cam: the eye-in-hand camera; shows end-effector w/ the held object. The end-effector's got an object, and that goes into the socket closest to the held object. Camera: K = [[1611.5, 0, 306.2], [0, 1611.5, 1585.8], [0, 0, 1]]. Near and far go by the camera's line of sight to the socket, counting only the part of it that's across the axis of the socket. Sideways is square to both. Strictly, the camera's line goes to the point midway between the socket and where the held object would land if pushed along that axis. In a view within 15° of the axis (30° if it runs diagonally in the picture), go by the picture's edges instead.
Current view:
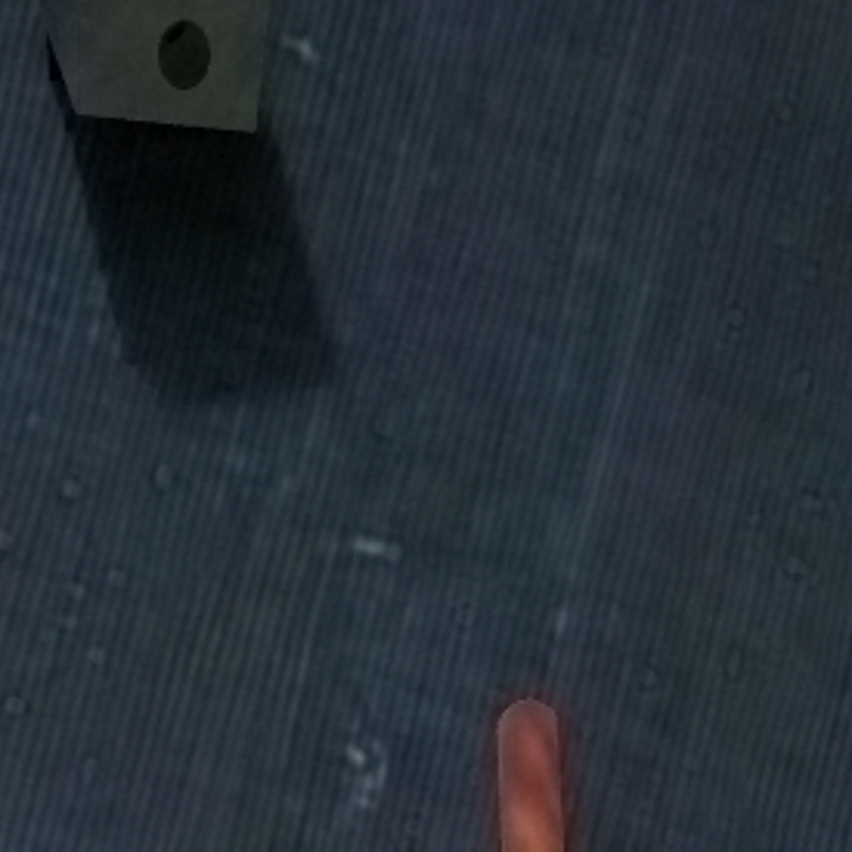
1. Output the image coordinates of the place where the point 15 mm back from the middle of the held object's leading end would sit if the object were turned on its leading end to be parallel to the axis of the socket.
(556, 791)
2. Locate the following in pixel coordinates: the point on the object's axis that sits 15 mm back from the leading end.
(530, 795)
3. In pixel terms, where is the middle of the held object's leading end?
(526, 724)
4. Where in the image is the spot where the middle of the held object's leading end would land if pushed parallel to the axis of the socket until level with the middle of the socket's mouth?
(212, 29)
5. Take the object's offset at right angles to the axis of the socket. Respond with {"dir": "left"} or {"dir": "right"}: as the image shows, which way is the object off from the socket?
{"dir": "right"}
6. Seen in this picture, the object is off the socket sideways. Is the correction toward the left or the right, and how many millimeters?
Toward the left, 7.3 mm
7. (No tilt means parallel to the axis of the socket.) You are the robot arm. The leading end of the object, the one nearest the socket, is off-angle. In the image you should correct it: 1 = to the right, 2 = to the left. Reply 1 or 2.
2
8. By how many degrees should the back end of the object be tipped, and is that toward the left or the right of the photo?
14°, toward the right.
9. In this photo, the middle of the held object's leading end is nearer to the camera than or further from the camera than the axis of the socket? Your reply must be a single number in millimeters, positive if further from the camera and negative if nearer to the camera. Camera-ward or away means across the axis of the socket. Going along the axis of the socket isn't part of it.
-0.6
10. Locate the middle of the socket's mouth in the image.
(184, 55)
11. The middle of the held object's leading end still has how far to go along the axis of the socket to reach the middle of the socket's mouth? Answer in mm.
228.3 mm
